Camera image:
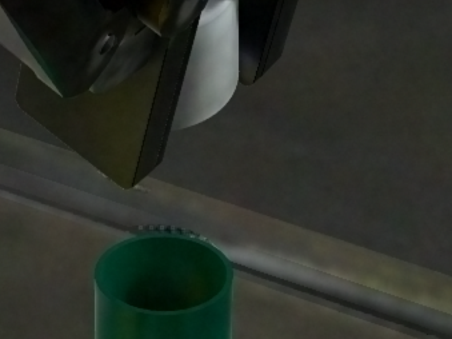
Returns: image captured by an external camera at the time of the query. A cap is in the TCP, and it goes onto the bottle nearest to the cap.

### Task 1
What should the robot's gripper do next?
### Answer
Tilt the cap's back end 12° to the far side, pivoting on its bottom. Move the cap 1.3 mm right and 2.8 mm to the near side. Then guide it straight on.
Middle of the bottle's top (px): (163,273)
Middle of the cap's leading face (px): (156,74)
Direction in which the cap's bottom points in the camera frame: [0.01, 0.65, 0.76]
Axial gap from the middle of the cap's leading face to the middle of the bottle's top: 32.1 mm
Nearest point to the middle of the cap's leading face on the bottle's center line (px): (165,85)
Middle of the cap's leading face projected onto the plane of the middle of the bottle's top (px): (155,261)
